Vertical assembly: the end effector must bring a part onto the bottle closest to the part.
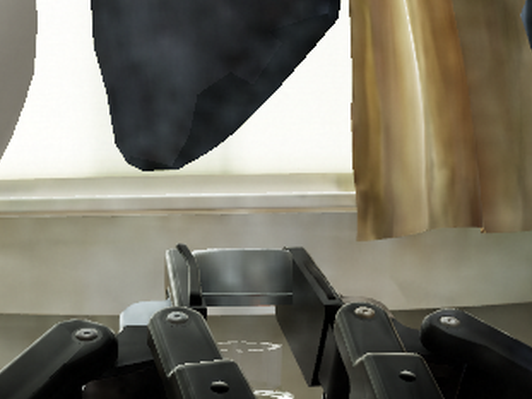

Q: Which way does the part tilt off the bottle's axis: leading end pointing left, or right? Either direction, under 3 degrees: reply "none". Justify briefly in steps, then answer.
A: Leading end at (239, 304)
10 mm back along its center line: (239, 267)
If it were straight, that would be at (239, 267)
The difference has a component of 0.2 px left
At about 3.76 px/mm, that's 0.2 / 3.76 = 0.1 mm
Its top leans asin(0.1 / 10) = 1° that way, so its leading end points right
Final answer: none

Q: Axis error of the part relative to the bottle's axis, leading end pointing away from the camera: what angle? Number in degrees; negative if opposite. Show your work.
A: If it were straight, the part would be seen about 87° from end-on
It's seen about 88° from end-on
Its top leans 88 - 87 = 1° away from the camera, so its leading end points towards the camera
Final answer: -1
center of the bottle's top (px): (237, 346)
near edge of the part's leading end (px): (239, 306)
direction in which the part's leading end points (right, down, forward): [0.00, 0.99, -0.13]
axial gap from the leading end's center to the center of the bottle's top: 10.8 mm
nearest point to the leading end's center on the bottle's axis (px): (238, 305)
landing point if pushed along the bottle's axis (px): (239, 345)
